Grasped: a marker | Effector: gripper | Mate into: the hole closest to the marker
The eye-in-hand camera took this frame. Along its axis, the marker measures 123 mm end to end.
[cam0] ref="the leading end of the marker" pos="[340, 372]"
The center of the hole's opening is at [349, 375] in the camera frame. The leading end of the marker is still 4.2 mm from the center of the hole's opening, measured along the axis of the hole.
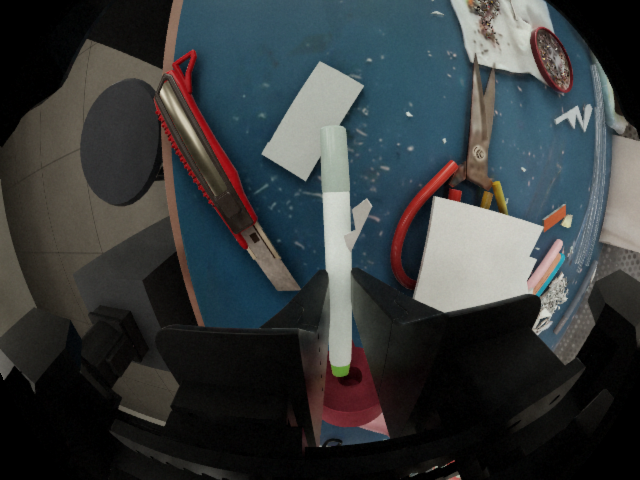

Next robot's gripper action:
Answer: Swing the marker's tail end 7.8° to the near side, pivoting on its leading end. Shift the marker 5.3 mm right. Then guide it straight in.
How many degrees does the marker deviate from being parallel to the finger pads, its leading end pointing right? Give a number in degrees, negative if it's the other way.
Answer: -0.1
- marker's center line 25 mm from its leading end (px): [340, 337]
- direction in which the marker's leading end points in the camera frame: [0.05, 0.97, 0.22]
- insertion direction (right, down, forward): [0.06, 0.93, 0.35]
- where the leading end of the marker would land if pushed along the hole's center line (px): [340, 376]
